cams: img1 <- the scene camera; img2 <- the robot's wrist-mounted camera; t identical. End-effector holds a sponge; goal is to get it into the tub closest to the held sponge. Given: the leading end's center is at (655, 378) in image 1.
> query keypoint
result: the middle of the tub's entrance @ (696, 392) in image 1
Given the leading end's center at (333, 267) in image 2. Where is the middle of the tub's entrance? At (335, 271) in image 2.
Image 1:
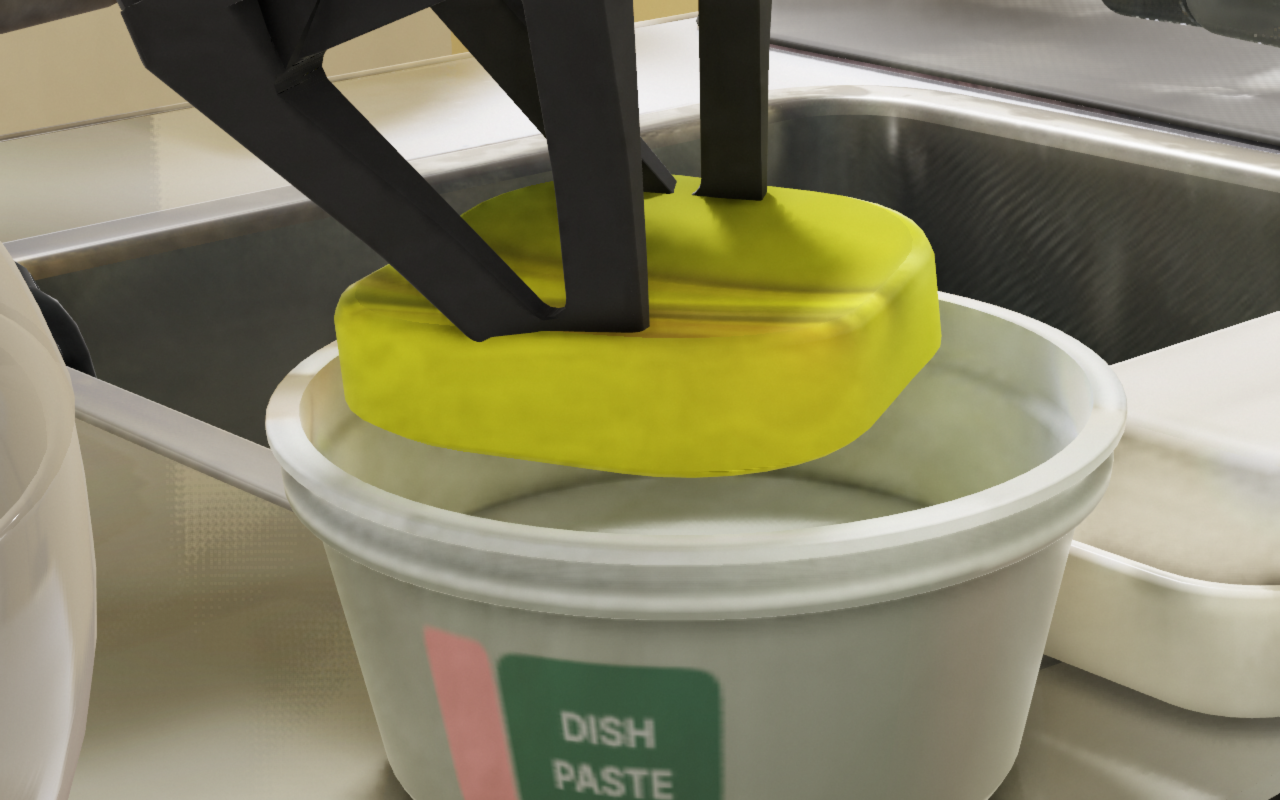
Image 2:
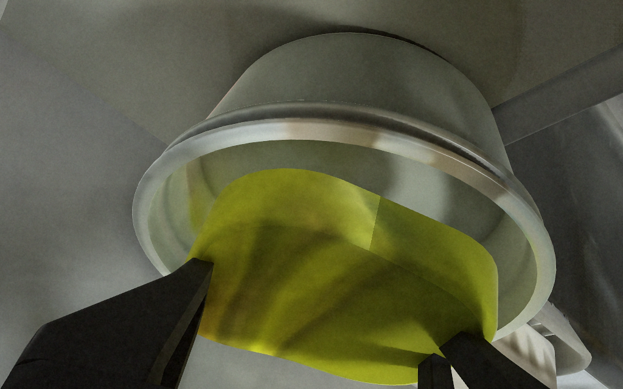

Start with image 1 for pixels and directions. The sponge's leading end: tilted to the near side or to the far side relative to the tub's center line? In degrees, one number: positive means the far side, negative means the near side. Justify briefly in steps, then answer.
If it were straight, the sponge would be seen about 72° from end-on
It's seen about 71° from end-on
Its tail end leans 72 - 71 = 1° to the near side, so its leading end points to the far side
Answer: 1

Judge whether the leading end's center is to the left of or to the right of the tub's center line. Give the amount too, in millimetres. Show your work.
Leading end at (655, 378), tub at (696, 392)
Gap along the axis ≈ 2.4 mm
Pushed straight in, it lands at (655, 392)
Its miss has a component of 40.8 px left
Scale that way ≈ 6.62 px/mm
Offset = 40.8 / 6.62 = 6.2 mm
Answer: 6.2 mm left
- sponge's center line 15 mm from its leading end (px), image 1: (652, 282)
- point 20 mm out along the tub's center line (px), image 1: (696, 264)
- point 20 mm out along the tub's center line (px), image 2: (326, 329)
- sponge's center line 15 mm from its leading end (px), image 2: (326, 311)
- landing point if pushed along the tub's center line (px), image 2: (334, 260)

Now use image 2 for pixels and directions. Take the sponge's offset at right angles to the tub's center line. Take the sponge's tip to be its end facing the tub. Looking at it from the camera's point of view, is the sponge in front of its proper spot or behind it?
front

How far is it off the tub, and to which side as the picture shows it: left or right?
0.7 mm to the left
